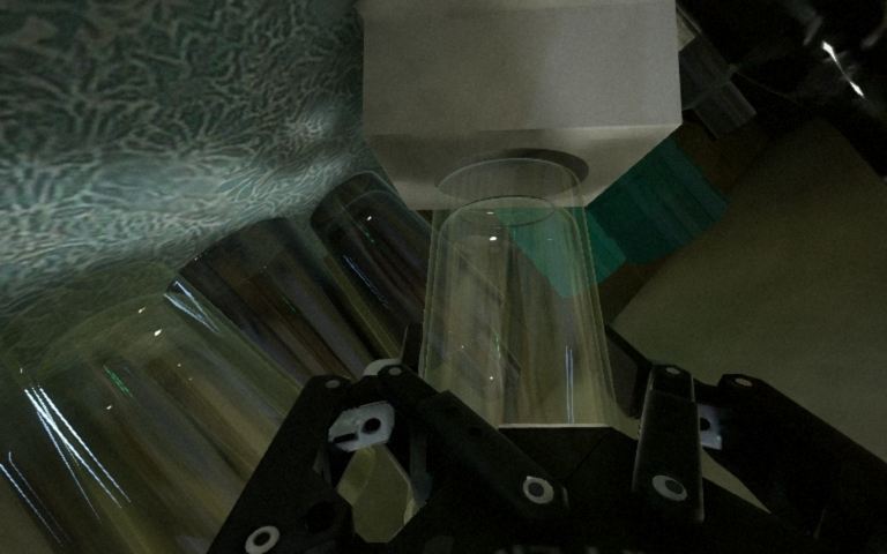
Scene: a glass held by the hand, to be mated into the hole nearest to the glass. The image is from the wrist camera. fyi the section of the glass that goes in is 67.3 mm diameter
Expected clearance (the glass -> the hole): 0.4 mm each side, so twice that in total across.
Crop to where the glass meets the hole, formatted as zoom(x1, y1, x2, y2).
zoom(280, 60, 670, 450)
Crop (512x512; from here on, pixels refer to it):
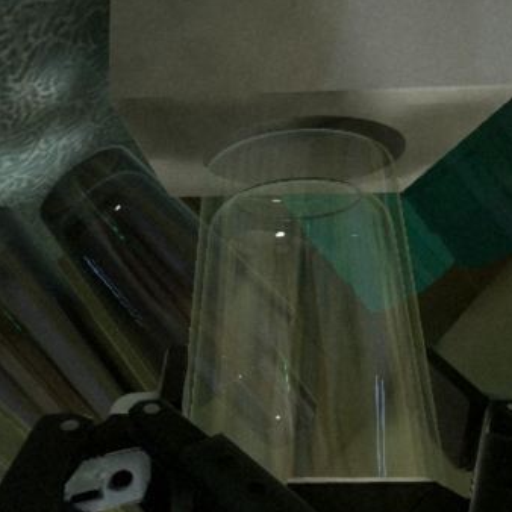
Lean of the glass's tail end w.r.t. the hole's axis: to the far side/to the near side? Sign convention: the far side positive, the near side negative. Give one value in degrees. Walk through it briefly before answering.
If it were straight, the glass would be seen about 72° from end-on
It's seen about 68° from end-on
Its tail end leans 72 - 68 = 4° to the near side, so its leading end points to the far side
=> -4
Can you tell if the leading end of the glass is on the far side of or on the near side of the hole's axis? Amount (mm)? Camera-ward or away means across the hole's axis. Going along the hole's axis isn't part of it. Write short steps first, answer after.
Leading end at (295, 167), hole at (300, 158)
Gap along the axis ≈ 2.5 mm
Pushed straight in, it lands at (295, 159)
Its miss has a component of 0.9 px to the far side
Scale that way ≈ 0.98 px/mm
Offset = 0.9 / 0.98 = 0.9 mm
=> 0.9 mm to the far side
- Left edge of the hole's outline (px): (203, 164)
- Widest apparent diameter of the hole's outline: 205 px
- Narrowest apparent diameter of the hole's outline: 70 px
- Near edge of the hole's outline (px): (300, 116)
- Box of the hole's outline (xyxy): [201, 115, 406, 186]
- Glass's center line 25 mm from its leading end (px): (297, 237)
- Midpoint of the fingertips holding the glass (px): (292, 361)
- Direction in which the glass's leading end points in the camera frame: [-0.01, -0.99, 0.15]
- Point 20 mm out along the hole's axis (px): (301, 215)
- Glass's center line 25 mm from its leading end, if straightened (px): (296, 238)
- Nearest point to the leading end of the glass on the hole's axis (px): (300, 165)
